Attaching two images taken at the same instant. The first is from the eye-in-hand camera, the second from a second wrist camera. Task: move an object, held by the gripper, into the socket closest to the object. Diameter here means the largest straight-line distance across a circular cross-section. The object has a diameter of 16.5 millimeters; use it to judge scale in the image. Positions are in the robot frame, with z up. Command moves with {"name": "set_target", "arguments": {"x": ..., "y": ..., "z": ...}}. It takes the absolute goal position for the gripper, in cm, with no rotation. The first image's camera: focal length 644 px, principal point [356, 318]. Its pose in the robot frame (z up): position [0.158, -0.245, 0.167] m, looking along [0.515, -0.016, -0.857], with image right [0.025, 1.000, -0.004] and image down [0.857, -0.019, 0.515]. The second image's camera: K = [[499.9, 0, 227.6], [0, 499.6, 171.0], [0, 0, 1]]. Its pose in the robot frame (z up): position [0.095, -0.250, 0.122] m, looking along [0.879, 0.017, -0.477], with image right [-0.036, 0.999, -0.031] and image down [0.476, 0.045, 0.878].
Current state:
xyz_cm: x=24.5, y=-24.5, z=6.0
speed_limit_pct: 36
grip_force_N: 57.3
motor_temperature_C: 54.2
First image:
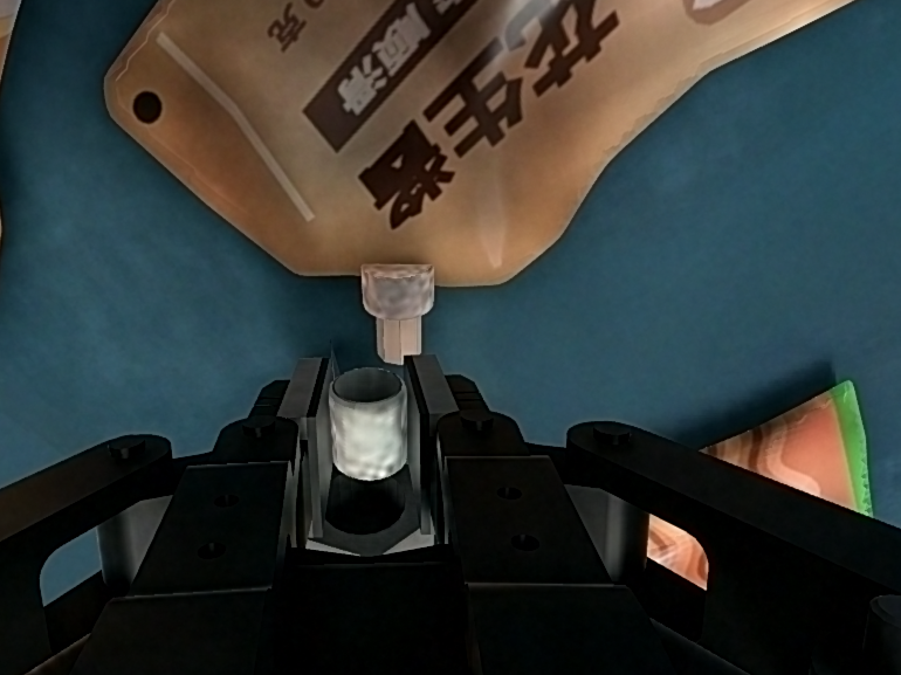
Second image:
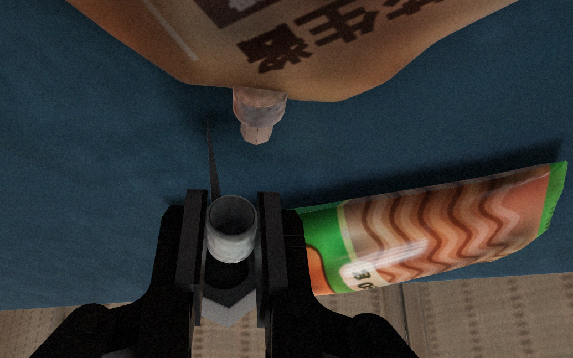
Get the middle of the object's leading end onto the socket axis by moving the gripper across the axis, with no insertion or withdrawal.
{"name": "set_target", "arguments": {"x": 24.5, "y": -24.7, "z": 6.5}}
